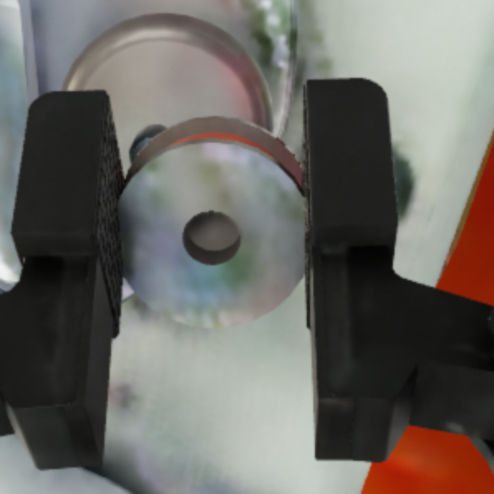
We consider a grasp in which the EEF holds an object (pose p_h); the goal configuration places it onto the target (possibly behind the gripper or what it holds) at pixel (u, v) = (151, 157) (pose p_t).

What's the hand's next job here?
Tilt the object's tail end 3° toward the viewer, pivoting on its leading end. Move the object 8.5 mm to the left and 1.4 mm toward the viewer. Then push it straight on.
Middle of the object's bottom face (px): [215, 208]
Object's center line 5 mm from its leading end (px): [213, 225]
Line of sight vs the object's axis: 22°
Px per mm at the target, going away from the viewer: 8.2
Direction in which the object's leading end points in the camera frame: [0.08, -0.39, 0.92]
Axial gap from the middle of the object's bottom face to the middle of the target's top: 8.2 mm
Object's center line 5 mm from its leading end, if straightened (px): [213, 223]
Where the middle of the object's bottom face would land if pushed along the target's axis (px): [219, 185]
